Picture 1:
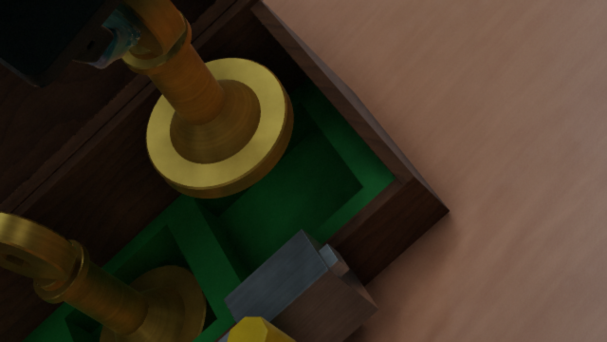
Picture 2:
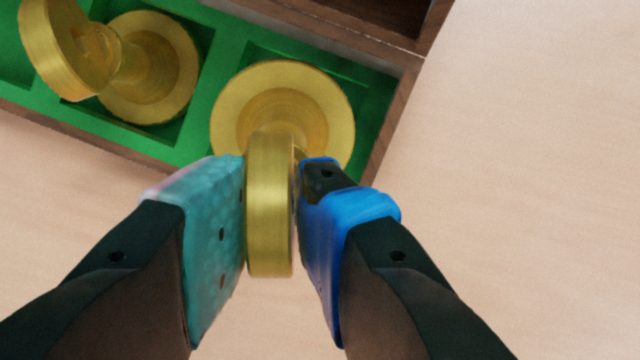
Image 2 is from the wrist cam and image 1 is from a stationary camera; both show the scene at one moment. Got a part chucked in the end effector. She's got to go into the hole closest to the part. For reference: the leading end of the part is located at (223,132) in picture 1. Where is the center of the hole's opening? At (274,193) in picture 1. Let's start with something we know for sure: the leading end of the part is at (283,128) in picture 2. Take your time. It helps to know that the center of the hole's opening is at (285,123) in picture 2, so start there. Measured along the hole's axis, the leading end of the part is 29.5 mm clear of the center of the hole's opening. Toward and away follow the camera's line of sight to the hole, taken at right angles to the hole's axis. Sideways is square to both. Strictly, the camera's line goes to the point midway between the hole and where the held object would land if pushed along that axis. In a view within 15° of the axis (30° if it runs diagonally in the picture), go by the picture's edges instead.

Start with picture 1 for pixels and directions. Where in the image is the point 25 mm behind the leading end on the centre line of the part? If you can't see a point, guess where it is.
(186,82)

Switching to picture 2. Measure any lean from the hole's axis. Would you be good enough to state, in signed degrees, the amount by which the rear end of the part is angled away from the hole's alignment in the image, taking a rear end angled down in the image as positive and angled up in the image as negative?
+14°

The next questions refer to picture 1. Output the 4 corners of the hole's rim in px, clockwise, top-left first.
(192,199), (300,100), (364,187), (246,293)

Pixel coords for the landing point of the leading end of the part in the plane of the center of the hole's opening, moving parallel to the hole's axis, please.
(285,184)

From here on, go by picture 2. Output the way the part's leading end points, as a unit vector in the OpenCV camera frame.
[-0.02, -0.33, 0.95]

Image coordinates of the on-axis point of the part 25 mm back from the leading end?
(279,153)

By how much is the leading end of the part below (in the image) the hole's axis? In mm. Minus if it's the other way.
1.8

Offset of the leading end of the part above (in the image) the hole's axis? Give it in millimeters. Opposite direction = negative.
-1.8

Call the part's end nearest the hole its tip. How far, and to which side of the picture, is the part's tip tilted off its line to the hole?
6° to the left

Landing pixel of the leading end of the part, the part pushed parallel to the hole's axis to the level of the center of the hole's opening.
(296,128)

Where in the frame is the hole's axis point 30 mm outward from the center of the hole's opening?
(270,122)

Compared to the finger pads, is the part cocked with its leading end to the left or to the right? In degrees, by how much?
0°

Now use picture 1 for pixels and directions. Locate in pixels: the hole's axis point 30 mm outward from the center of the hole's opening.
(210,141)

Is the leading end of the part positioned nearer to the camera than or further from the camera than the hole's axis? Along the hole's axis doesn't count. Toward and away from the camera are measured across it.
nearer
